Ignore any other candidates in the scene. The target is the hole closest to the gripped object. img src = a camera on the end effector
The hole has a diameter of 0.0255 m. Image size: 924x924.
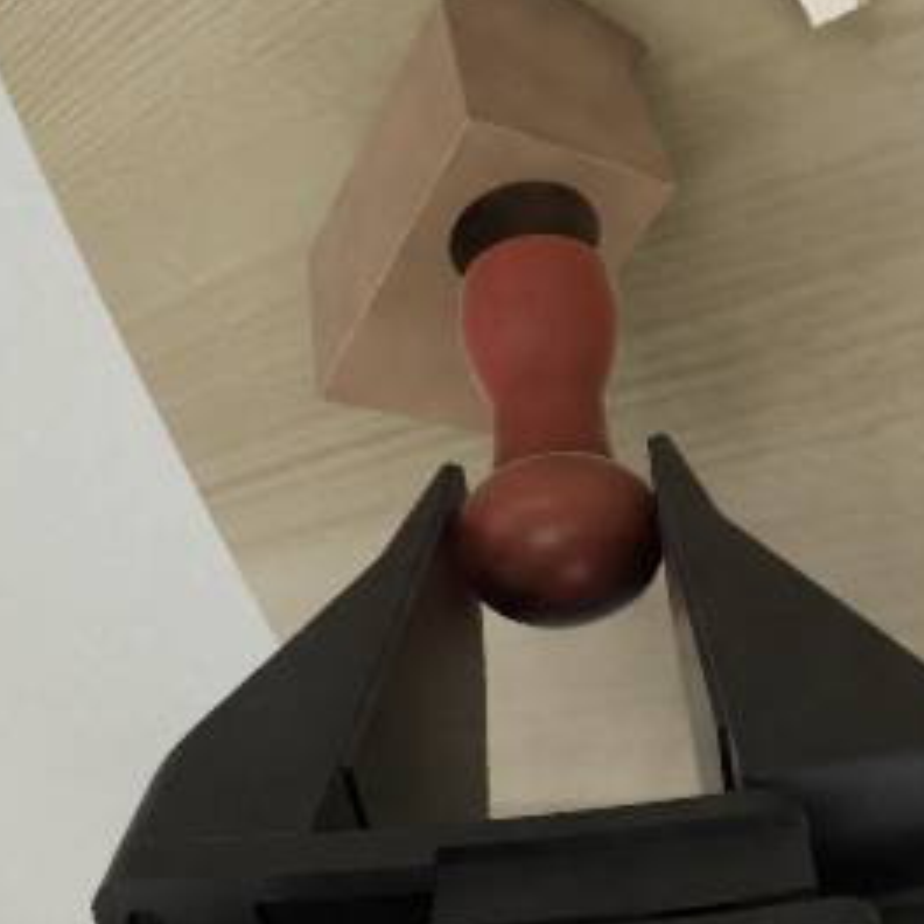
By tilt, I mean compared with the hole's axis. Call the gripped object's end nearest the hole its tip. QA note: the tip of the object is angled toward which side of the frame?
Right
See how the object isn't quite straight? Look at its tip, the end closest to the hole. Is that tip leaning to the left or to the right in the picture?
Right
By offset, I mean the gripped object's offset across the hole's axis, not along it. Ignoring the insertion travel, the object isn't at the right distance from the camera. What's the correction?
Move it farther from the camera.
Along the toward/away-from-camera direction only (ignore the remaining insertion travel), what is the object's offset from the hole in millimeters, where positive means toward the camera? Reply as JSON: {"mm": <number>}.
{"mm": 3.7}
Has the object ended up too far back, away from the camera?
No
